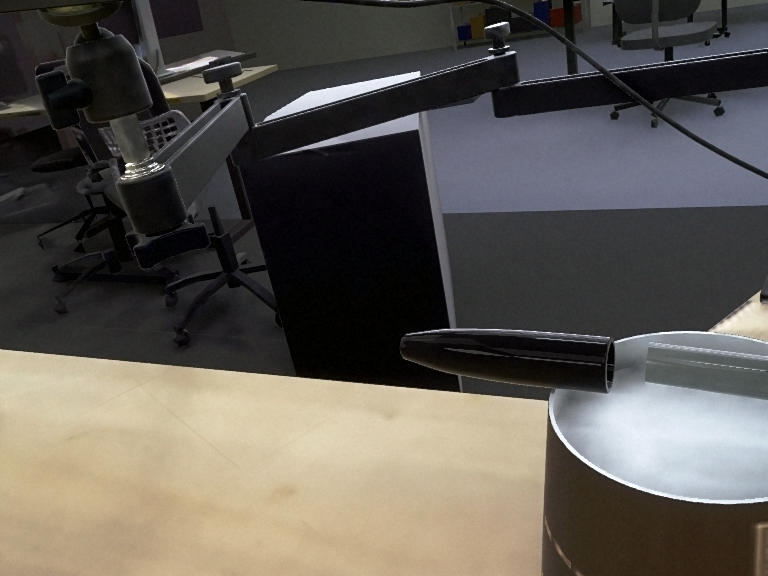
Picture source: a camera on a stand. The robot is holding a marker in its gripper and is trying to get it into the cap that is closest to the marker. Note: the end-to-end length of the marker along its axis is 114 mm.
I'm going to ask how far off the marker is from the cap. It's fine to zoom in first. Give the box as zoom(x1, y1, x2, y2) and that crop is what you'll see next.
zoom(550, 280, 760, 490)
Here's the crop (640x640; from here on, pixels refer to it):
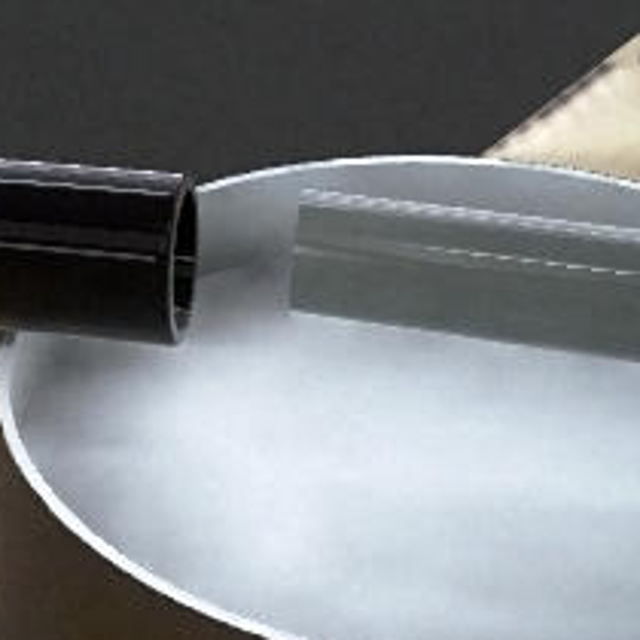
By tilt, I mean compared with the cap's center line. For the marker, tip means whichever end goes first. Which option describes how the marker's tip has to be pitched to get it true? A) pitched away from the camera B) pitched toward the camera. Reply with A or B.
A
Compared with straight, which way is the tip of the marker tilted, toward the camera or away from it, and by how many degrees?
Toward the camera, 3.1°
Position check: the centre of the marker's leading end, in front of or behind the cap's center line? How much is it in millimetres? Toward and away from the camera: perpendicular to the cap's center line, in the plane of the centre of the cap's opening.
In front, 0.7 mm
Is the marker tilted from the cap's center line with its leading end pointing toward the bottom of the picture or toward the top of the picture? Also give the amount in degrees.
Up, 2.9 degrees
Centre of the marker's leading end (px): (297, 249)
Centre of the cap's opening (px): (184, 259)
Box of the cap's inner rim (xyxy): [172, 189, 196, 330]
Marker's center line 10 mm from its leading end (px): (451, 270)
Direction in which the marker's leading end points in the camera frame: [-0.91, -0.10, 0.41]
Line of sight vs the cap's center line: 81.4 degrees
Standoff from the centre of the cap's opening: 7.7 mm
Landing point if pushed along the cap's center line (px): (184, 239)
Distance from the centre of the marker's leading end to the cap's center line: 1.6 mm
